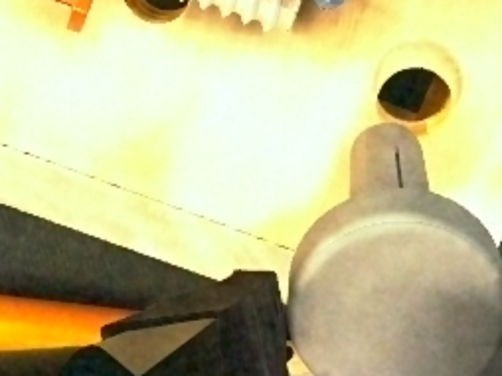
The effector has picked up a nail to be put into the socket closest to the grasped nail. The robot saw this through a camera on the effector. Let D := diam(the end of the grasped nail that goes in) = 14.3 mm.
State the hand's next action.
Tilt the nail's back end 5 degrees nearer to the camera, pivoting on its leading end. Move the nail 7 mm to the right and 6 mm nearer to the camera. Then push it straight in.
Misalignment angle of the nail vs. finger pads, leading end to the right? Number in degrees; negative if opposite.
-1
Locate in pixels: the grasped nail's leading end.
x=386, y=155
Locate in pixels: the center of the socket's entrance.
x=414, y=104
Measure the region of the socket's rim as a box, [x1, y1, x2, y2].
[376, 67, 453, 140]
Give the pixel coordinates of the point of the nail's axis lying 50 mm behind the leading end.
x=398, y=300
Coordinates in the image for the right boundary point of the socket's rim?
x=453, y=100
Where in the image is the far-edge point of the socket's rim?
x=418, y=140
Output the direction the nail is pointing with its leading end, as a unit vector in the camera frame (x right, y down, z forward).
[-0.05, -0.36, 0.93]
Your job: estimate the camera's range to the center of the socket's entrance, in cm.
20.8 cm
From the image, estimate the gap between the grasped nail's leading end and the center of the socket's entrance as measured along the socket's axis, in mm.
10 mm
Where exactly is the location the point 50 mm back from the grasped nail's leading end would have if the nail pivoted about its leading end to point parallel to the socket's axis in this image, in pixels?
x=394, y=277
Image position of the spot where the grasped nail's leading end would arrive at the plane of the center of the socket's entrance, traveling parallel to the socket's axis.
x=385, y=137
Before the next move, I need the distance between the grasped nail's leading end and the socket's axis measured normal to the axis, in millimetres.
9 mm
